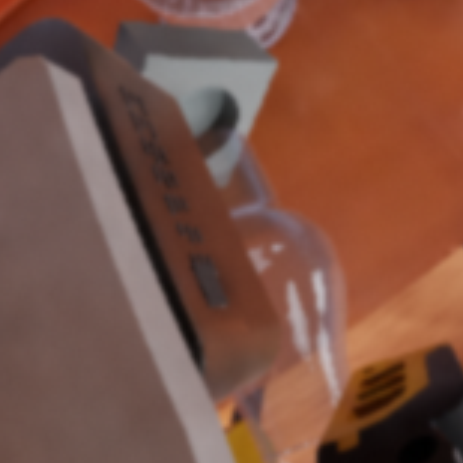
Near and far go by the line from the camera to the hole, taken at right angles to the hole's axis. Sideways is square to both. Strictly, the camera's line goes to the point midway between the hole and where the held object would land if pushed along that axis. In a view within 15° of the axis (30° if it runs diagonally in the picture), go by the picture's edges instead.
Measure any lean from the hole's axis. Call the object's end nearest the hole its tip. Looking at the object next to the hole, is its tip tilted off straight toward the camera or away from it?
Its tip is tilted off toward the camera.
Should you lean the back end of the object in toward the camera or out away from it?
toward
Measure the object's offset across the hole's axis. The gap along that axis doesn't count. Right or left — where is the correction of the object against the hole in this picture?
Right
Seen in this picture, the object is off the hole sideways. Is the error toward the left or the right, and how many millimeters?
Toward the left, 2.1 mm
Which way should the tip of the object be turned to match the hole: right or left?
Left
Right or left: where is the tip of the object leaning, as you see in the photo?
right
